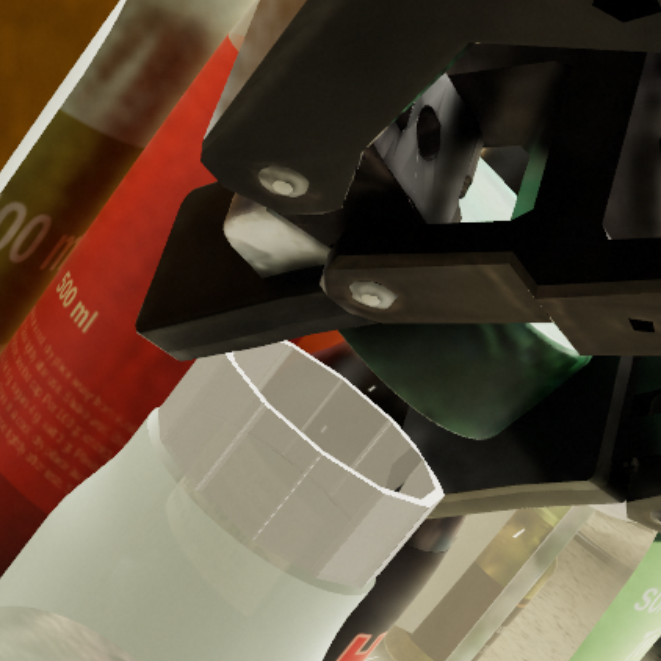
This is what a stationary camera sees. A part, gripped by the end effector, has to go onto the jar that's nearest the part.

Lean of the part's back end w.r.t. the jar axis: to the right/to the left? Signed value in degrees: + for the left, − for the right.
-11

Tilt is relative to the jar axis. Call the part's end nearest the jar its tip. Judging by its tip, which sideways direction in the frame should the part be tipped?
Right

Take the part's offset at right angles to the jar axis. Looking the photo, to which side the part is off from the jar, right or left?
Left

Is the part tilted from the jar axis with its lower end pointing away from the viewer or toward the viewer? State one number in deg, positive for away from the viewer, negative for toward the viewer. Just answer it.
9

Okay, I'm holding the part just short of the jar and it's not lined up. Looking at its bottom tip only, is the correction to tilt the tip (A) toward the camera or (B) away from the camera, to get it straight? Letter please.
A
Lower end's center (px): (392, 308)
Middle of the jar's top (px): (333, 412)
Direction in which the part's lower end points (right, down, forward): [-0.71, 0.59, 0.38]
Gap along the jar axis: 15 mm
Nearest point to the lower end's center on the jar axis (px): (405, 323)
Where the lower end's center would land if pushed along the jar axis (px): (322, 397)
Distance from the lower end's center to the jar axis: 3 mm
